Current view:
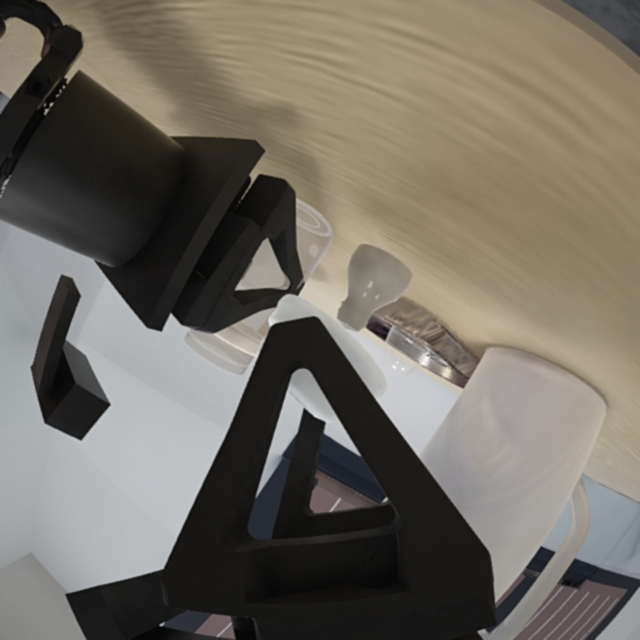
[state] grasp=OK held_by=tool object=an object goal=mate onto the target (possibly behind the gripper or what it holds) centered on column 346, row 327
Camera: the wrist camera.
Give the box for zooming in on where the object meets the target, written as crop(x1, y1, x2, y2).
crop(200, 230, 440, 470)
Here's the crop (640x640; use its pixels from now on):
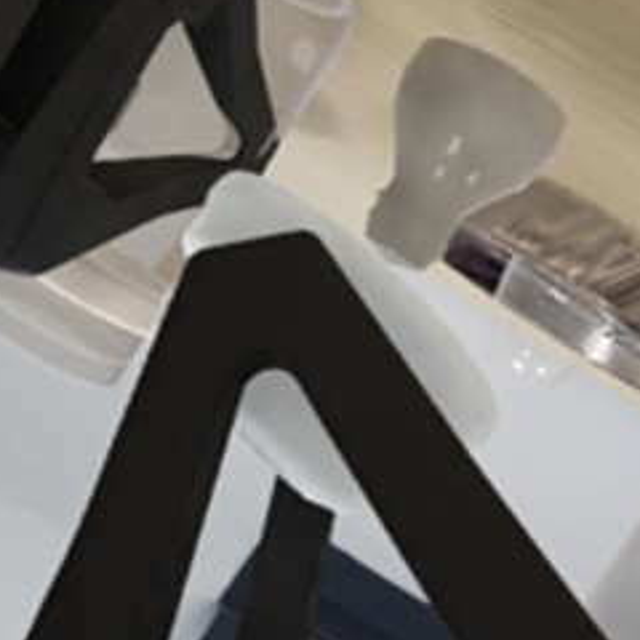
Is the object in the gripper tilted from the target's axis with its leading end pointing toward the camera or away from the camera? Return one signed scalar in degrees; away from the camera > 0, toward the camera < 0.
14.0
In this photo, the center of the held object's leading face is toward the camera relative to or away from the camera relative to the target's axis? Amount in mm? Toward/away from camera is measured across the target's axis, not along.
Unclear from this view: probably between 7.0 mm toward and 15.0 mm away. A closer look or another angle would help.
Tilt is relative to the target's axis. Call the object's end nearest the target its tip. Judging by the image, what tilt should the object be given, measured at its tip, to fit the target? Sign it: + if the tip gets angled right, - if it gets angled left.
-11.2°
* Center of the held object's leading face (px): (358, 308)
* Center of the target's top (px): (390, 258)
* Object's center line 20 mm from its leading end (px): (258, 413)
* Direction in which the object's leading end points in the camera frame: [0.68, -0.69, 0.26]
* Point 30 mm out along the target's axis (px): (278, 438)
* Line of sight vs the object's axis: 76.2 deg
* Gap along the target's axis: 8.3 mm
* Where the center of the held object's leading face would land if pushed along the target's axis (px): (389, 257)
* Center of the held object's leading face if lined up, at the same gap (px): (359, 309)
